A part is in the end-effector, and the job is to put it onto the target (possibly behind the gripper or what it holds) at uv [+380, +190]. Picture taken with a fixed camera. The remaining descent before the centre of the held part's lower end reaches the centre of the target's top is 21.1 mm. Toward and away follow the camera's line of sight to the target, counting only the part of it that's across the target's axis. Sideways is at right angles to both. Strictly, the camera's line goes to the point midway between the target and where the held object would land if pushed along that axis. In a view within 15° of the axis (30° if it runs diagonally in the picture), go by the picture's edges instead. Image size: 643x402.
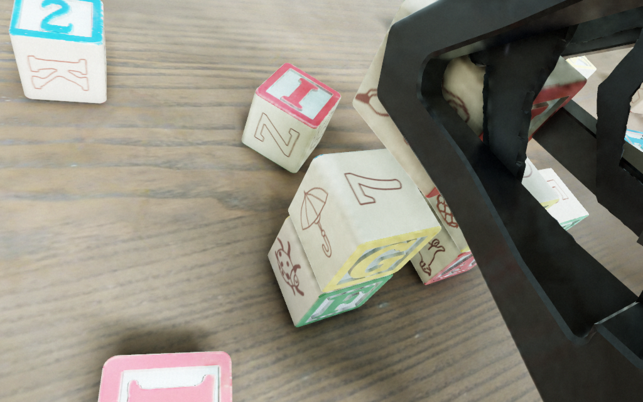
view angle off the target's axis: 47°
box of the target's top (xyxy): [316, 146, 444, 245]

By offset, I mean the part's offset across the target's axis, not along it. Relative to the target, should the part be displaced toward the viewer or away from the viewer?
Toward the viewer

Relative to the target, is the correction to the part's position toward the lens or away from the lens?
Toward the lens
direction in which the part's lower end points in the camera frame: [-0.33, 0.59, 0.74]
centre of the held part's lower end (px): x=425, y=140

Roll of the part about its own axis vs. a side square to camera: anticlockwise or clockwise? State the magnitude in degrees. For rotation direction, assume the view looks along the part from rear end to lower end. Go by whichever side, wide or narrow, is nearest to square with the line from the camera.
25° clockwise
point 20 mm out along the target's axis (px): x=415, y=143

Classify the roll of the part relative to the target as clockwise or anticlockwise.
anticlockwise

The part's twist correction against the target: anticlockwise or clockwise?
The twist correction is clockwise.

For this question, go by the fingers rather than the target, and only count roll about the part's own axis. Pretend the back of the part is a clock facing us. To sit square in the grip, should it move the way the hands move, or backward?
It should move the way the hands move, 8°.

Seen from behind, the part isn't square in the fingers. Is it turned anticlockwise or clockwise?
anticlockwise
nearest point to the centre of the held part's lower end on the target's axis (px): x=418, y=140
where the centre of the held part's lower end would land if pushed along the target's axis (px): x=387, y=190
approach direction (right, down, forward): [-0.34, 0.57, 0.75]
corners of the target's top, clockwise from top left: x=316, y=153, x=395, y=146, x=444, y=227, x=361, y=245
